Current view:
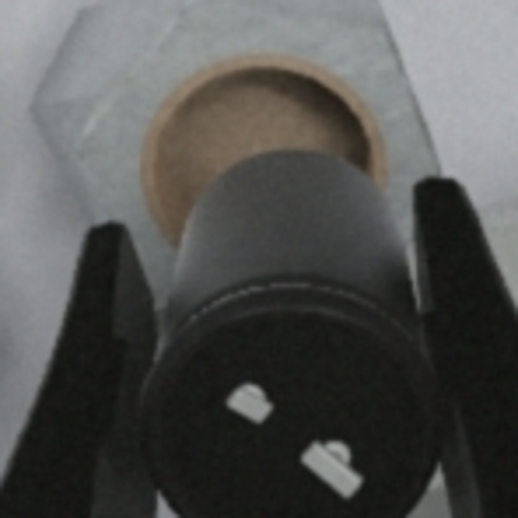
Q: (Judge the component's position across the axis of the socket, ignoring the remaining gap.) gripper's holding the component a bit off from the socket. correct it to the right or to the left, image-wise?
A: to the left
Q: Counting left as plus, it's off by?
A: -4.3 mm
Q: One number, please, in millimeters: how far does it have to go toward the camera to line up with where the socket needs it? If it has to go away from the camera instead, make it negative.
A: +2.9 mm
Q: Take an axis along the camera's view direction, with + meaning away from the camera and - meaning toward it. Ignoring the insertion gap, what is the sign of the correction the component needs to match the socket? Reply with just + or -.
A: -
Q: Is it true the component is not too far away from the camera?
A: No
